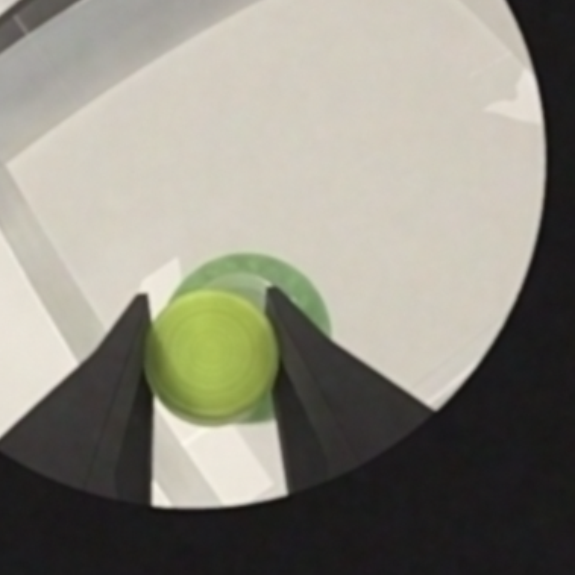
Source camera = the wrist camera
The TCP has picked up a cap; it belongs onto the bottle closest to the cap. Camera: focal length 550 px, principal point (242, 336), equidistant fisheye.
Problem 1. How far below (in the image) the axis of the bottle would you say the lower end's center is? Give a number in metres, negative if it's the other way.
0.0135
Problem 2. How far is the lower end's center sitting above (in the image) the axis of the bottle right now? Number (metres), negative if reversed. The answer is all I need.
-0.0135
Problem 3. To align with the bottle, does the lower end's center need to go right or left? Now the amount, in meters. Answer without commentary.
0.0041 m right
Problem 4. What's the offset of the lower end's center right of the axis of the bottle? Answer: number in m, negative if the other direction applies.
-0.0041
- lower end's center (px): (211, 364)
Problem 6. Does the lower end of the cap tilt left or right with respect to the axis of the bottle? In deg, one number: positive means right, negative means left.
-6.2
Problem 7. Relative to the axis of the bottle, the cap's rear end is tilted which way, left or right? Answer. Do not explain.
right
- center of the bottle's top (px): (235, 318)
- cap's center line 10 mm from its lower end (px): (210, 352)
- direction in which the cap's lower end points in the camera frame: [-0.04, 0.29, 0.96]
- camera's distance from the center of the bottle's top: 14.9 cm
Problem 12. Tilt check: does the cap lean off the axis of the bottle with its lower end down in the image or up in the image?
down
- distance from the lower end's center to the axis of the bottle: 0.0141 m
